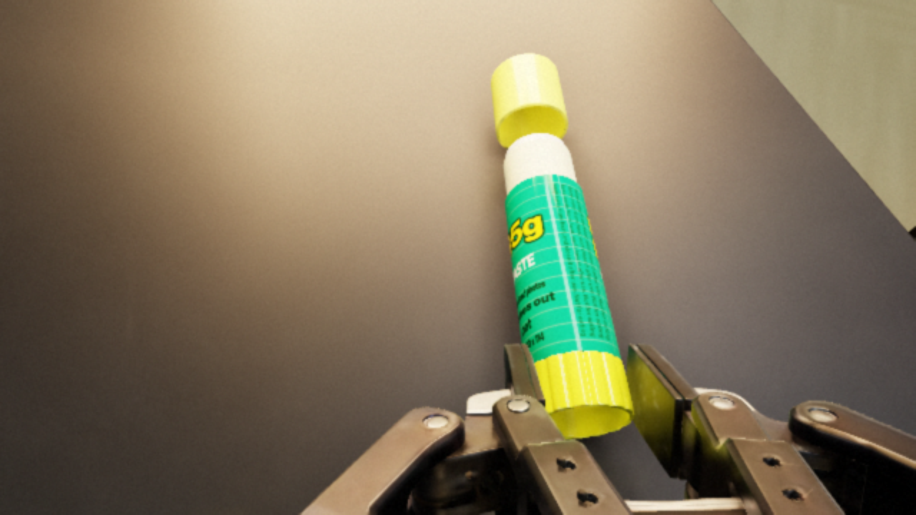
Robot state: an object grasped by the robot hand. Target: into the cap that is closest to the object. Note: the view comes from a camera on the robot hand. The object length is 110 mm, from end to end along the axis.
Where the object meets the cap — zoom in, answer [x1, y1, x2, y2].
[410, 30, 800, 420]
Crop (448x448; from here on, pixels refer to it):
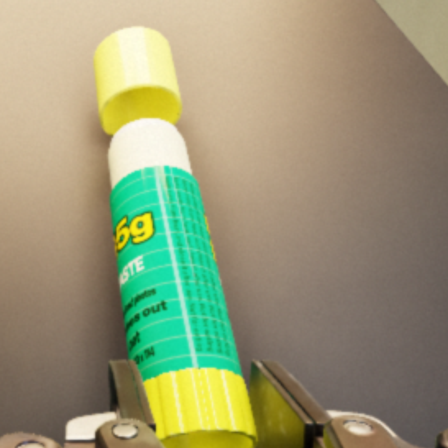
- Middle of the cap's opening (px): [140, 114]
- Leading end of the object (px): [144, 143]
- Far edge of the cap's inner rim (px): [144, 138]
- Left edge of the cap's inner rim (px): [103, 121]
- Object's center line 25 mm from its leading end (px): [154, 197]
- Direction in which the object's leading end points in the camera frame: [-0.04, -0.82, 0.57]
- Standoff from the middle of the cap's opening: 14 mm
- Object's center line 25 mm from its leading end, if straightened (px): [153, 201]
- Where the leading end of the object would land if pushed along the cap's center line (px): [140, 113]
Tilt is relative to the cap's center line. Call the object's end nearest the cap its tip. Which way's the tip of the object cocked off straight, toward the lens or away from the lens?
Away
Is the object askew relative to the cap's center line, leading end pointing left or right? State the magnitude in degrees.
1 degree left
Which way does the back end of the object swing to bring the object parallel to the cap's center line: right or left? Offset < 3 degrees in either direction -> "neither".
neither
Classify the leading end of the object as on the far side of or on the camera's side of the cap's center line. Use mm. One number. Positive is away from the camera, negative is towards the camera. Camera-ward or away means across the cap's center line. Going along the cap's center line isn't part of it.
-1
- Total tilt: 5 degrees
